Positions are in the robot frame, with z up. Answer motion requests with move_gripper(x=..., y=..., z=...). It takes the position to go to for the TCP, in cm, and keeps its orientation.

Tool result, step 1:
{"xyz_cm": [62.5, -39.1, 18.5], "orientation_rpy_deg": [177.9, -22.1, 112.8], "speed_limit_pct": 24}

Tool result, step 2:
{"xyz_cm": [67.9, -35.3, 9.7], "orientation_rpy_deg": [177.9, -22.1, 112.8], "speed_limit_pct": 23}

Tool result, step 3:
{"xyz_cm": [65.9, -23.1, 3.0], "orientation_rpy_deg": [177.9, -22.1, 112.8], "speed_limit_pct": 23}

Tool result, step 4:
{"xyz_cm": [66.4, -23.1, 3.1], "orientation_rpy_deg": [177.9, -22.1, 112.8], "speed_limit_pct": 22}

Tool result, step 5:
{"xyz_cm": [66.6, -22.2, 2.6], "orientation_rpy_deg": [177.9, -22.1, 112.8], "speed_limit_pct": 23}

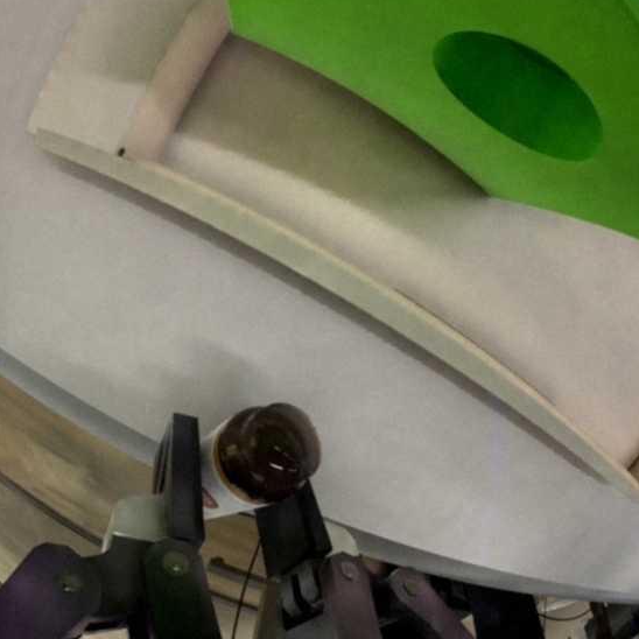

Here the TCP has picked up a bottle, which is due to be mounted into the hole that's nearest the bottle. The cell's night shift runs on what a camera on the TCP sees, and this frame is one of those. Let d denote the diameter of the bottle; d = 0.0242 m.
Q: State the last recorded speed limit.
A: 23%
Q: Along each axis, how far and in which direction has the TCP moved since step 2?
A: [-1.3, 13.1, -7.1]
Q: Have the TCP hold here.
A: move_gripper(x=66.6, y=-22.2, z=2.6)
